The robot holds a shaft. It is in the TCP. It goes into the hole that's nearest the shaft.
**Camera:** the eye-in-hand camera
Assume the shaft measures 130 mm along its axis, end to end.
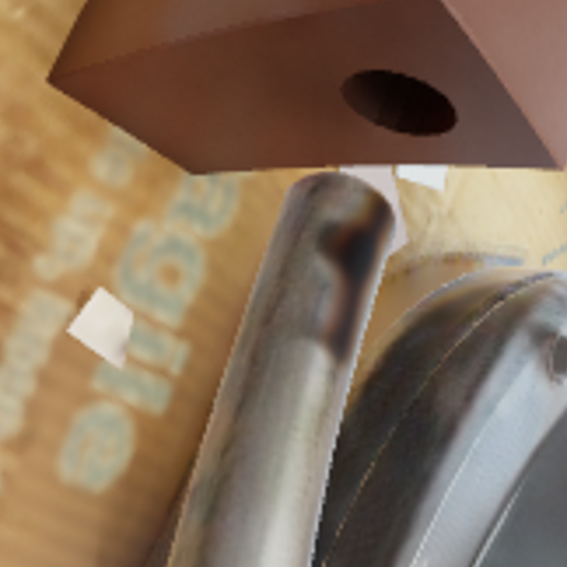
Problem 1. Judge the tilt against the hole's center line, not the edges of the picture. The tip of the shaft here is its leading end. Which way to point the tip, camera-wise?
Toward the camera.
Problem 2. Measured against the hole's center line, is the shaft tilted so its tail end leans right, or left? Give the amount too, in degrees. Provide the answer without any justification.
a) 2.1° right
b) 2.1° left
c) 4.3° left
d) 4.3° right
d
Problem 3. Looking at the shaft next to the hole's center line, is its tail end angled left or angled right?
Right
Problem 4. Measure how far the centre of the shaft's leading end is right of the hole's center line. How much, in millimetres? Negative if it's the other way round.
-2.6
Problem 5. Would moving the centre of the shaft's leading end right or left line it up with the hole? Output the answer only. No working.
Right
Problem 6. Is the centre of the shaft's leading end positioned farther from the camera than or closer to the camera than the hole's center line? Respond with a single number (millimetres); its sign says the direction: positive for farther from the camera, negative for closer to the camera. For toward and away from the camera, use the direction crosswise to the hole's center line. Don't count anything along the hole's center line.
-0.5
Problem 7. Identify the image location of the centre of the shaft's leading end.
[342, 197]
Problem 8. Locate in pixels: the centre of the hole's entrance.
[398, 104]
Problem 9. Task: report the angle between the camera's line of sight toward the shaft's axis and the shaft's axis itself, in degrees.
51.0
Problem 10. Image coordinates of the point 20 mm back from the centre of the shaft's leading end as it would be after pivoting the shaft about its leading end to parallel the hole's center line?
[289, 344]
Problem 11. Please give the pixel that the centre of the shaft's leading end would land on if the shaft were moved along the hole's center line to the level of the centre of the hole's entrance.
[379, 95]
